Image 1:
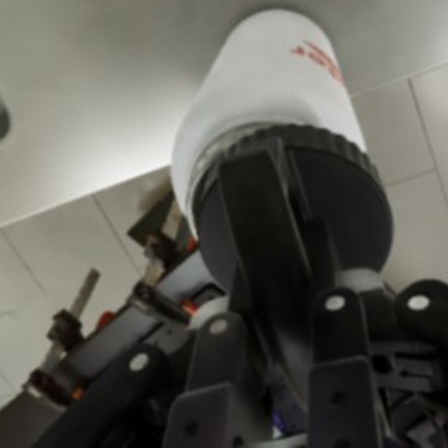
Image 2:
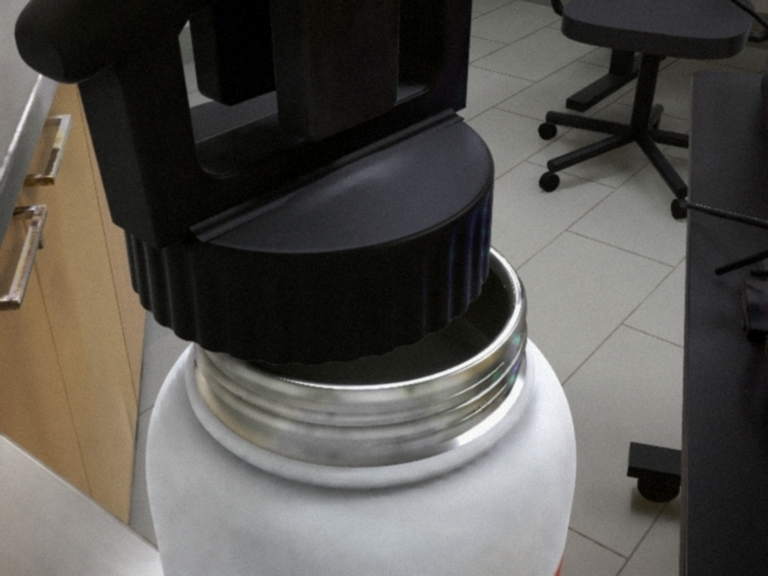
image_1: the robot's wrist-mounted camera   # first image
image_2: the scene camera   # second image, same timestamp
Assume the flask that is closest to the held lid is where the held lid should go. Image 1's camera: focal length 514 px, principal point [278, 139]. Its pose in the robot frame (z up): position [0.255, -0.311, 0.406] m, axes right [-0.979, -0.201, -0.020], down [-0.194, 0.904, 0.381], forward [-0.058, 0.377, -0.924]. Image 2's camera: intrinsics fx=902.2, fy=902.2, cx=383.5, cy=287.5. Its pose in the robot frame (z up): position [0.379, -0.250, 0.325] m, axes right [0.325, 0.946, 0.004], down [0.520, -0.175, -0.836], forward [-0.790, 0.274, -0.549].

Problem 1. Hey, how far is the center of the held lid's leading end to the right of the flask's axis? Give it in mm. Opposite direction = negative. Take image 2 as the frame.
-9.1
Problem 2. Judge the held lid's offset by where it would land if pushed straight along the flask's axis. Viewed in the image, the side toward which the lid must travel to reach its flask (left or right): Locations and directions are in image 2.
Right
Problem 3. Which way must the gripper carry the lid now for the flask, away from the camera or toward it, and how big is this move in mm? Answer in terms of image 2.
Toward the camera, 7.8 mm.
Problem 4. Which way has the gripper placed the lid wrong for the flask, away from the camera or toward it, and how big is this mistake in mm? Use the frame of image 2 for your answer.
Away from the camera, 7.8 mm.
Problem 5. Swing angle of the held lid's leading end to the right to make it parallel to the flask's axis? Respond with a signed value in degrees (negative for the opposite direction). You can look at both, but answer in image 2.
1
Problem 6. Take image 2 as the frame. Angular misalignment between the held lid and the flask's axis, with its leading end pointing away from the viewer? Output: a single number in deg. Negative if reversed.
1
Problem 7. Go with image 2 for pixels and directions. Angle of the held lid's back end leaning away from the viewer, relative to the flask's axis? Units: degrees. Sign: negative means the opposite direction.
-1
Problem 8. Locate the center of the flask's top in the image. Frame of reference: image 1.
[265, 213]
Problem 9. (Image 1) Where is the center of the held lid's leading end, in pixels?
[294, 205]
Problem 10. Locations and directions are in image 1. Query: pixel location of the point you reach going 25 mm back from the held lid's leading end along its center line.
[292, 242]
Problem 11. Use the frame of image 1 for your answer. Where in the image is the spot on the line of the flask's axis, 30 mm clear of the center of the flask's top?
[261, 259]
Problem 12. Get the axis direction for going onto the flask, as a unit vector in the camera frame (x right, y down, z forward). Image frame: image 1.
[0.02, -0.38, 0.92]
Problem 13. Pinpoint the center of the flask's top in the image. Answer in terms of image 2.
[360, 286]
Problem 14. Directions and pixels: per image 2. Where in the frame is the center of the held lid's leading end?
[311, 257]
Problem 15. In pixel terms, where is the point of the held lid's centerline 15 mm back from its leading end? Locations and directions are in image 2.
[309, 189]
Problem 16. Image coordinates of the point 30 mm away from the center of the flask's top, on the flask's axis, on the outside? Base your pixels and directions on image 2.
[358, 139]
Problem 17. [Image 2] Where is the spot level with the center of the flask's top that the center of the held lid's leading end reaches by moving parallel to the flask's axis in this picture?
[312, 266]
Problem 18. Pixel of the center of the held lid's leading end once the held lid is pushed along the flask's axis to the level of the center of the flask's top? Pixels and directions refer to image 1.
[293, 203]
